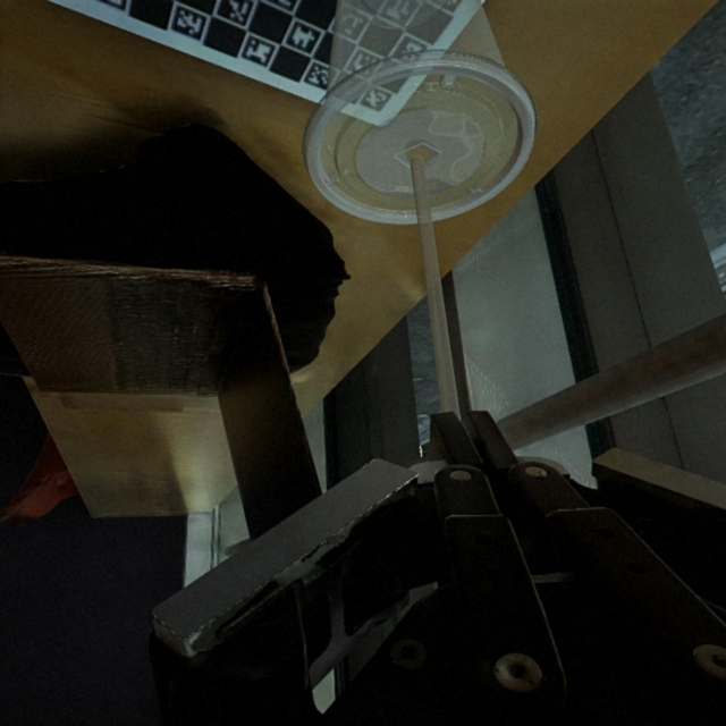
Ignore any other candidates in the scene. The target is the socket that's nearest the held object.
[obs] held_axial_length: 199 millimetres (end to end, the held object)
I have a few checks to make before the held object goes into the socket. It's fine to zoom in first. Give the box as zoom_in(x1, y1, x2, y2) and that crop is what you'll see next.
zoom_in(340, 130, 460, 250)
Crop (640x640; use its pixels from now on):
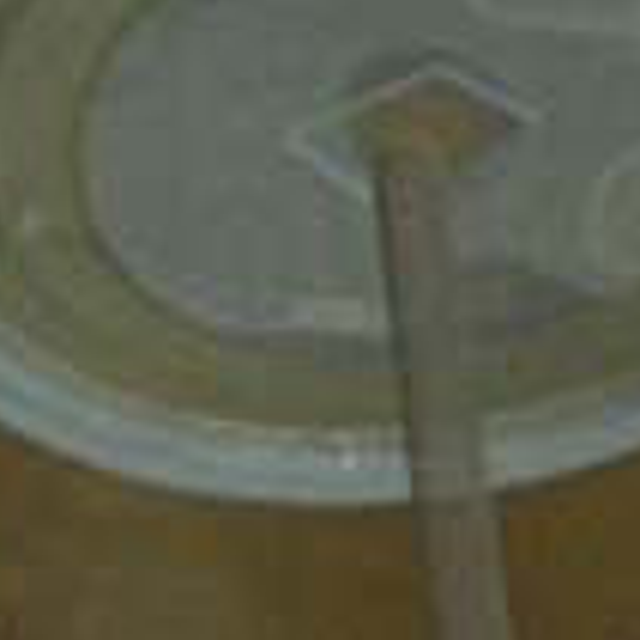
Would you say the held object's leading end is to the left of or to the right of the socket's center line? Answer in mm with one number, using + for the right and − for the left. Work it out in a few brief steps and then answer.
Leading end at [406, 163], socket at [404, 152]
Gap along the axis ≈ 1.3 mm
Pushed straight in, it lands at [405, 150]
Its miss has a component of 1.2 px to the right
Scale that way ≈ 12.18 px/mm
Offset = 1.2 / 12.18 = 0.1 mm
Answer: 0.1
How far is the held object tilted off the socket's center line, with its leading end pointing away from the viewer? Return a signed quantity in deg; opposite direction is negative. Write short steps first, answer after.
Leading end at [406, 163]
30 mm back along its center line: [441, 422]
If it were straight, that would be at [445, 469]
The difference has a component of 41.7 px toward the viewer
At about 7.66 px/mm, that's 41.7 / 7.66 = 5.4 mm
Its rear end leans asin(5.4 / 30) = 10° that way, so its leading end points away from the viewer
Answer: 10
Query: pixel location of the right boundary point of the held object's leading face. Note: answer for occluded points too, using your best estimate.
[443, 156]
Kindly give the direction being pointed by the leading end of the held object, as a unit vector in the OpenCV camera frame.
[-0.04, -0.85, 0.52]
